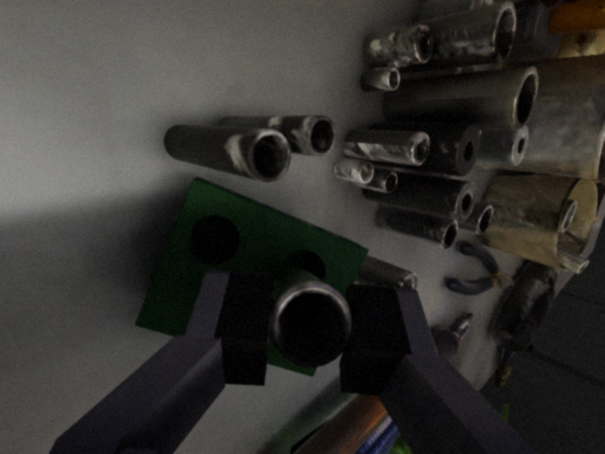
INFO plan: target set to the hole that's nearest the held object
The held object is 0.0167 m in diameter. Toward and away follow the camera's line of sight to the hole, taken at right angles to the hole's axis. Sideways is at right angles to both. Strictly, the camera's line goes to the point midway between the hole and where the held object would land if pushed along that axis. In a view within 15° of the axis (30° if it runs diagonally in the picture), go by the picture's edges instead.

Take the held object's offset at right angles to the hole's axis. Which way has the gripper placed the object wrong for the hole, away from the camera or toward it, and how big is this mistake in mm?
Away from the camera, 3.2 mm.
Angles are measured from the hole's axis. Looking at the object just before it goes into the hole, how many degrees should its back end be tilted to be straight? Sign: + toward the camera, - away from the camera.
-15°
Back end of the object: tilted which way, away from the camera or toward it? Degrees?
Toward the camera, 15°
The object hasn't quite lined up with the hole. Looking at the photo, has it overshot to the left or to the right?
It has overshot to the left.
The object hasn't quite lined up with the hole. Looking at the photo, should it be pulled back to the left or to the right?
It should be pulled back to the right.
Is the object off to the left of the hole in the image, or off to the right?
It's off to the left.
